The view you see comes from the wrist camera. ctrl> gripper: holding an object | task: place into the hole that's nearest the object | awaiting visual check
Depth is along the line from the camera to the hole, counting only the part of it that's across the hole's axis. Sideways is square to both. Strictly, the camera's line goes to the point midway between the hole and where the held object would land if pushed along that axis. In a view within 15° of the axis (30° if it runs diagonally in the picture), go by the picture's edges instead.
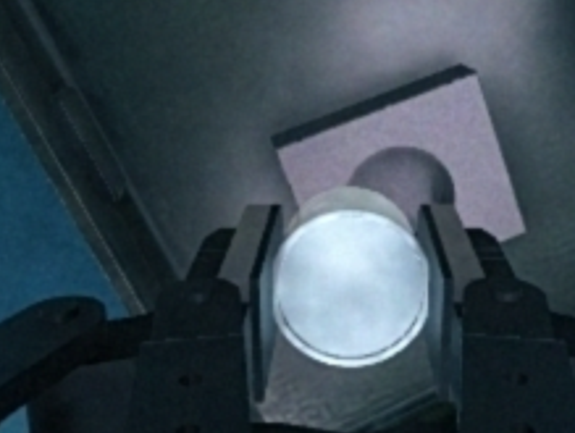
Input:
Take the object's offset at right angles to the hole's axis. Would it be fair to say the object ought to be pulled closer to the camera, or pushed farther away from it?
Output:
pushed
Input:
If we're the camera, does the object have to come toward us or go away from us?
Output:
away from us
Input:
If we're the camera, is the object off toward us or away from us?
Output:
toward us
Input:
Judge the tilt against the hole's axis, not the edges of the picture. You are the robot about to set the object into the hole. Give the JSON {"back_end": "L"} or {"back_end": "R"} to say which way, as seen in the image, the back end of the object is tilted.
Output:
{"back_end": "L"}
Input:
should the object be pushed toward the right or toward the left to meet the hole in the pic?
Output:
toward the right
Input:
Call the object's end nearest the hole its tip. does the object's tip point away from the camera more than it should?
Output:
yes
